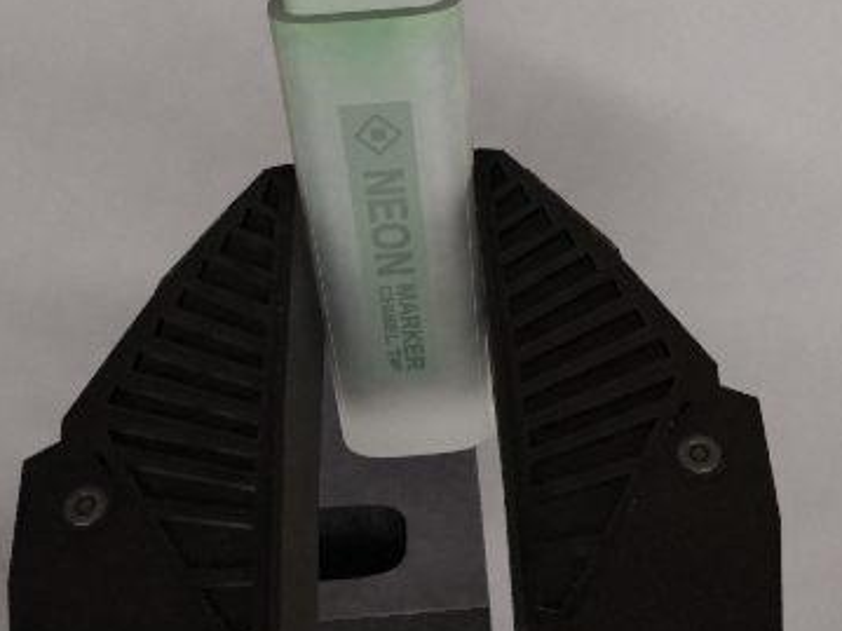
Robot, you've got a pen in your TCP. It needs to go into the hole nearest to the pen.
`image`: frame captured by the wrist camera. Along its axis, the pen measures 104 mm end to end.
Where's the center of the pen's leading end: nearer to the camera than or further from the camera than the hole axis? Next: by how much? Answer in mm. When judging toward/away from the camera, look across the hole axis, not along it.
5 mm nearer

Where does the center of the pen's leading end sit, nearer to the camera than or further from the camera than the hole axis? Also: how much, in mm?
5 mm nearer

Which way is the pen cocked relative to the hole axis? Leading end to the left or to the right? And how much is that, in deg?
1° right
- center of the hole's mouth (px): [334, 542]
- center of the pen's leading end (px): [418, 428]
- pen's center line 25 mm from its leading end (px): [403, 308]
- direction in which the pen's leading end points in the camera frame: [0.06, 0.80, 0.60]
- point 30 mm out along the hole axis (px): [312, 420]
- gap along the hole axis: 29 mm
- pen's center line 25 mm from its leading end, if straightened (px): [406, 307]
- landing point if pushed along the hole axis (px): [431, 547]
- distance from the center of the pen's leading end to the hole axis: 17 mm
